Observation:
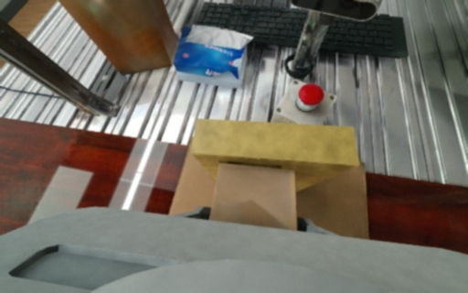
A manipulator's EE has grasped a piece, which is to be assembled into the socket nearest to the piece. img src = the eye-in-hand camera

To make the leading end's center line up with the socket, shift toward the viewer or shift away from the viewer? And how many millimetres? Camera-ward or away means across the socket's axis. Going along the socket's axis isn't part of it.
Can't tell exactly from this view: somewhere between 0.0 mm and 19.0 mm away. I'd look again from closer, or from another side.
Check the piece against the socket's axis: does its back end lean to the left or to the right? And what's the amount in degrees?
0.9° left
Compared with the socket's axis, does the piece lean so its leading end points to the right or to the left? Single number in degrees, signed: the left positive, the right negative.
-0.9
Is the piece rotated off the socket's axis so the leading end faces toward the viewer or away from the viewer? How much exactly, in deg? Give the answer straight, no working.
8.0° away
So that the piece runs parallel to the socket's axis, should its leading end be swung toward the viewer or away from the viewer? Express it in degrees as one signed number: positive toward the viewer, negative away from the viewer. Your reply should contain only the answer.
8.0
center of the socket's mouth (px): (254, 172)
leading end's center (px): (254, 178)
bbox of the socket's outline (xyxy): [218, 160, 296, 180]
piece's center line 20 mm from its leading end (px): (252, 200)
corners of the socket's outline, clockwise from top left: (218, 160), (296, 166), (281, 180), (226, 175)
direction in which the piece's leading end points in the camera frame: [0.13, -0.87, 0.47]
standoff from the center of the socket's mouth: 7.2 mm
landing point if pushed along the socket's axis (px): (255, 170)
